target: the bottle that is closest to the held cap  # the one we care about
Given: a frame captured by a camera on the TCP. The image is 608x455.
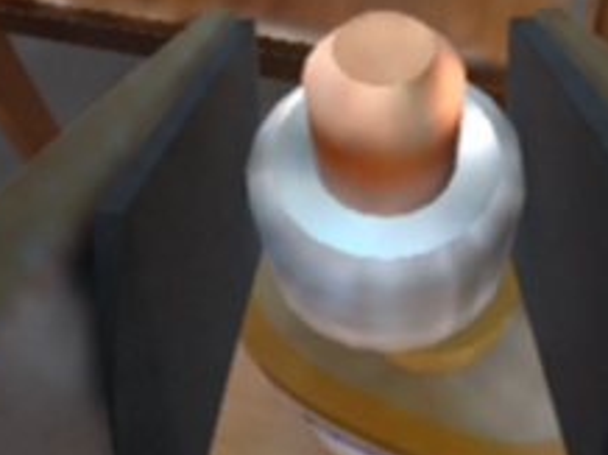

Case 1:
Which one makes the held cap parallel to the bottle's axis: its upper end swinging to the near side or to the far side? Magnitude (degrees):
near side, 7°

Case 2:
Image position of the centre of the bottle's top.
(436, 269)

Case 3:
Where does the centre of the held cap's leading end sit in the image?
(388, 238)

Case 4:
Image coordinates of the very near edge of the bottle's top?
(432, 352)

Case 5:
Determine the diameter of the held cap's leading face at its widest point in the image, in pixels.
238 px

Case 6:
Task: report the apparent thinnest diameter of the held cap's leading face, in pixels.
208 px

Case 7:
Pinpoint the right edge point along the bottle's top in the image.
(521, 273)

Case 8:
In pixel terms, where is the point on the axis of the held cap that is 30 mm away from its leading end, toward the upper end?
(384, 90)

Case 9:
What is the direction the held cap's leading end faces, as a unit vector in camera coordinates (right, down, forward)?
[-0.01, 0.63, 0.78]

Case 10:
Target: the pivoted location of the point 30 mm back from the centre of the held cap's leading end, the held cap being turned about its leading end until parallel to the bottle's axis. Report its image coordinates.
(384, 120)

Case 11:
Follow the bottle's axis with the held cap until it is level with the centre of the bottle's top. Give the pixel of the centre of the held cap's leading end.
(389, 274)

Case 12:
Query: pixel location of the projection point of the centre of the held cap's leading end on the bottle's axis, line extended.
(442, 232)

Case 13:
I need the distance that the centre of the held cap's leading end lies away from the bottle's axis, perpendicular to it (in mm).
7.0 mm
